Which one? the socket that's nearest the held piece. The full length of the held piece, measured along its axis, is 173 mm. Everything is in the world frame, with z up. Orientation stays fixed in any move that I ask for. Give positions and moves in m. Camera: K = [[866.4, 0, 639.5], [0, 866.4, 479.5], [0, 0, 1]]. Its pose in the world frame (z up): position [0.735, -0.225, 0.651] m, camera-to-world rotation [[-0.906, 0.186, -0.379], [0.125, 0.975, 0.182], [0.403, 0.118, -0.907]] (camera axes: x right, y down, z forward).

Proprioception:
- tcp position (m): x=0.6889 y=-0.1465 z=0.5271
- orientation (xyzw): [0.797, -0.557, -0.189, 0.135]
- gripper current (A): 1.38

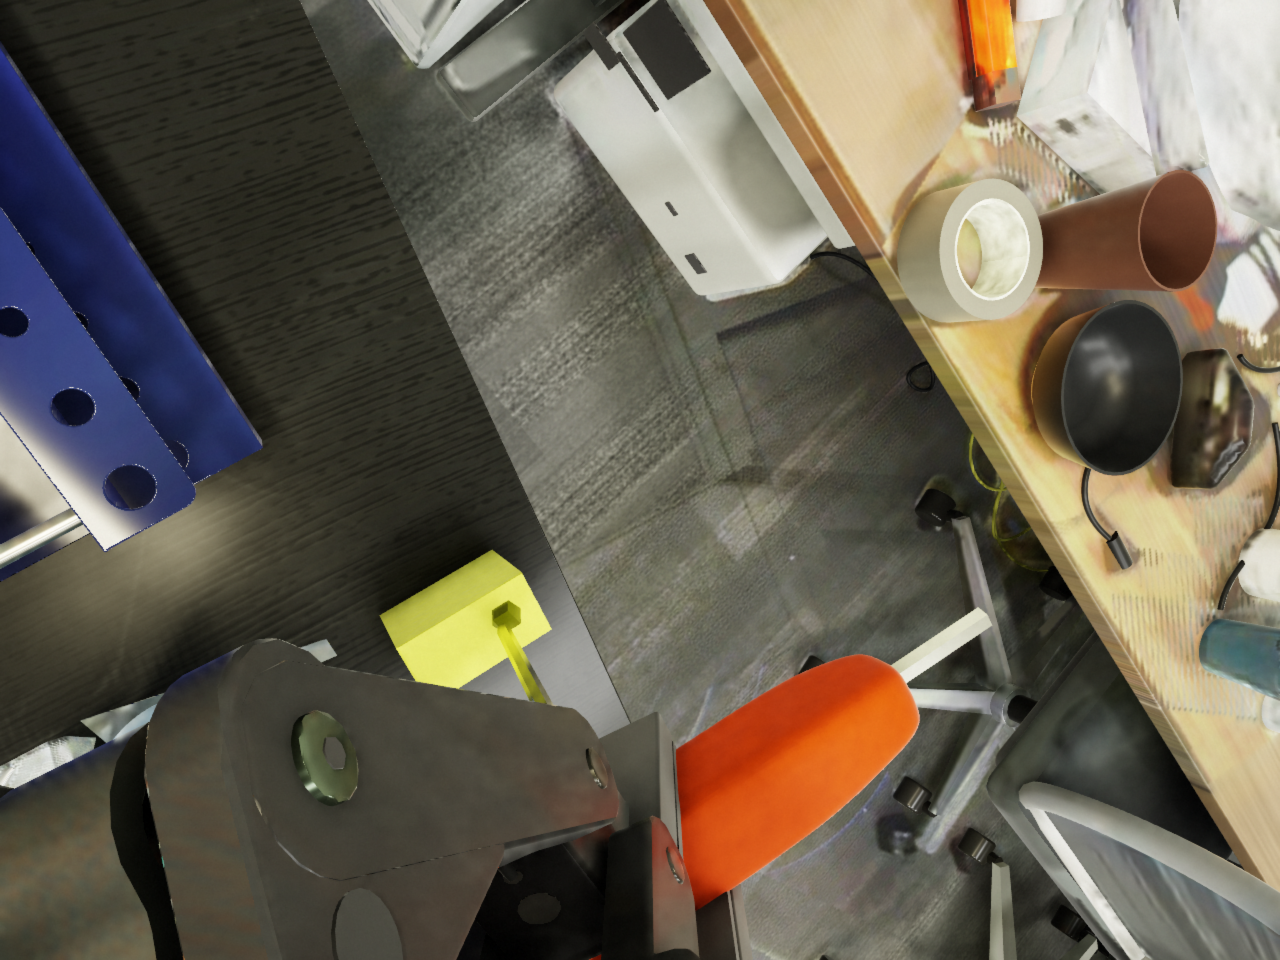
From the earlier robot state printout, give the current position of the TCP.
x=0.6889 y=-0.1465 z=0.5271
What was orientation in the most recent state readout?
[0.797, -0.557, -0.189, 0.135]
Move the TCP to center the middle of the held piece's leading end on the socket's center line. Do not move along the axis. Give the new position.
x=0.6869 y=-0.1502 z=0.5271
